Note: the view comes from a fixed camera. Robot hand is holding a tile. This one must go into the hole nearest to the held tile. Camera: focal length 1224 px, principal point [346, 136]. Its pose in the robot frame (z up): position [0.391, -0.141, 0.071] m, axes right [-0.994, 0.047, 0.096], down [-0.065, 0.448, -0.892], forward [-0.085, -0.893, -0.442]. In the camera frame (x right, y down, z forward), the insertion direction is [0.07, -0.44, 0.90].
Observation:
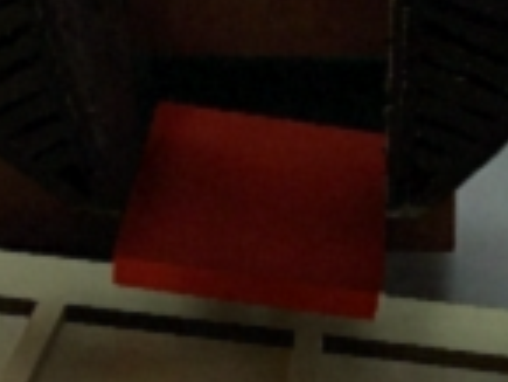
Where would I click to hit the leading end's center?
[272, 131]
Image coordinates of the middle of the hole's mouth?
[258, 97]
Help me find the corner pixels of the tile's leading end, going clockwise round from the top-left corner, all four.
[158, 101], [388, 135], [382, 160], [156, 127]
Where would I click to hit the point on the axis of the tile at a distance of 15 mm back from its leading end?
[257, 218]
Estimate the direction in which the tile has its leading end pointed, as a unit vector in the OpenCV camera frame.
[0.05, -0.59, 0.81]
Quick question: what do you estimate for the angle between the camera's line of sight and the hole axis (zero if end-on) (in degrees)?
26
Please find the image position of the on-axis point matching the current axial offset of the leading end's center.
[248, 126]
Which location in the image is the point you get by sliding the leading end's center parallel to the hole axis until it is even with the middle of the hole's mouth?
[280, 102]
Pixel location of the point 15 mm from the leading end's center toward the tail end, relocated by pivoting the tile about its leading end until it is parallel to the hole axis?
[252, 197]
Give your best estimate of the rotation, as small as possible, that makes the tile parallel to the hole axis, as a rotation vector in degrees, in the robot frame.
[10, -1, -2]
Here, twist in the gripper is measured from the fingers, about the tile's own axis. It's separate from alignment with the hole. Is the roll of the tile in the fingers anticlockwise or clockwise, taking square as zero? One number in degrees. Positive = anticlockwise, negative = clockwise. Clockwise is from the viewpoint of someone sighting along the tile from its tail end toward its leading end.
-10
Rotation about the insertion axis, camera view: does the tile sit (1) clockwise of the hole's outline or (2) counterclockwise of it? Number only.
1
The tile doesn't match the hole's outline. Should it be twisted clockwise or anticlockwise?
anticlockwise
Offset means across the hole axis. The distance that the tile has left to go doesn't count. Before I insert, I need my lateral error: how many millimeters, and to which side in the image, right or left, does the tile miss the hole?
2.6 mm, right
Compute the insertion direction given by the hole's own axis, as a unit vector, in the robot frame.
[-0.12, -0.99, 0.00]
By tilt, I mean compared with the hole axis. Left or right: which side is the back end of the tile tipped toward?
Right
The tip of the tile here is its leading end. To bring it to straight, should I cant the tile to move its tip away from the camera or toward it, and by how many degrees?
Tip away from the camera, 9°
